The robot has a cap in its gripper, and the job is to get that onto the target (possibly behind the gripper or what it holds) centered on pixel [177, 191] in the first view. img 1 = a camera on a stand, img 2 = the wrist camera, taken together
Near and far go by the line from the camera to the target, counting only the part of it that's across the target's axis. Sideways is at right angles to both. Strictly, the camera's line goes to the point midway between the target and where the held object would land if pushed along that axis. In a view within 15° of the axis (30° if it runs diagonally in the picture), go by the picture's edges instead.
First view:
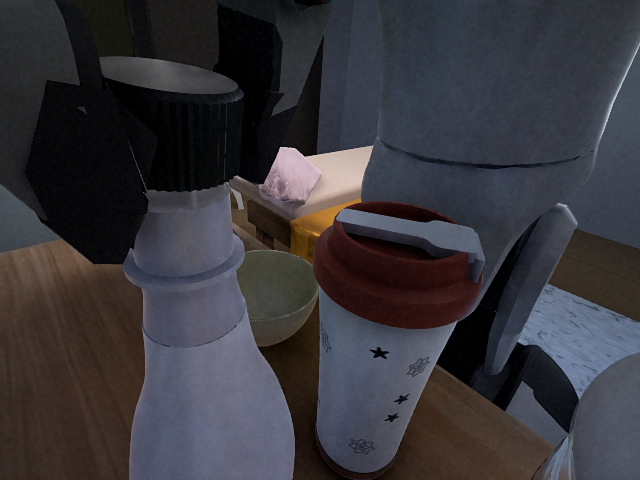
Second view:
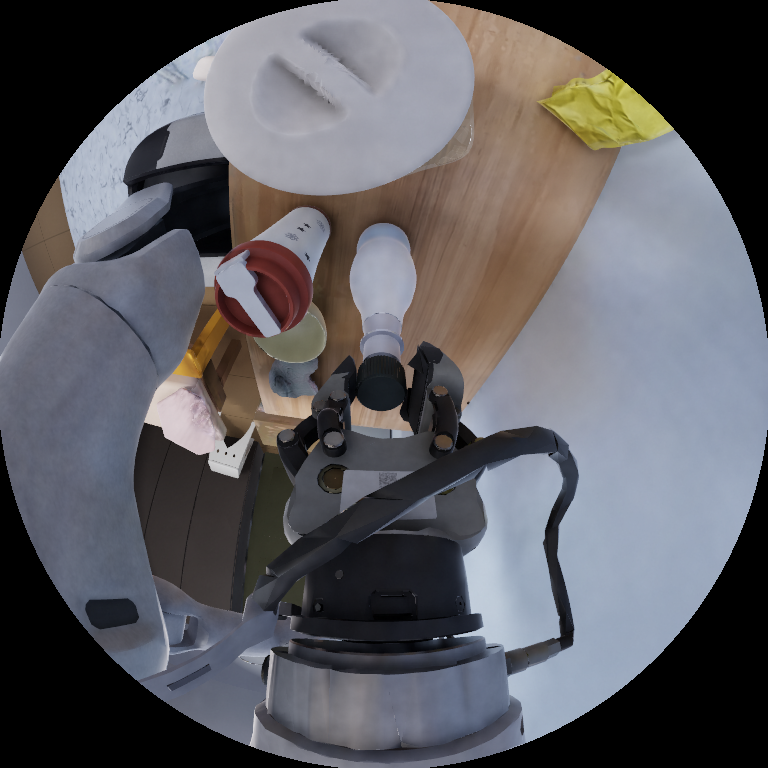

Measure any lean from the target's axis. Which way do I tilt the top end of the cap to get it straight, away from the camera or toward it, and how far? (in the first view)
Away from the camera, 9 degrees
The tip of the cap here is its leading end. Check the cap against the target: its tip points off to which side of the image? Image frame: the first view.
Left
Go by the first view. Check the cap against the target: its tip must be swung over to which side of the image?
Right
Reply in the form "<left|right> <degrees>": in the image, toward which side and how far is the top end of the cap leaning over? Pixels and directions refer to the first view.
right 5
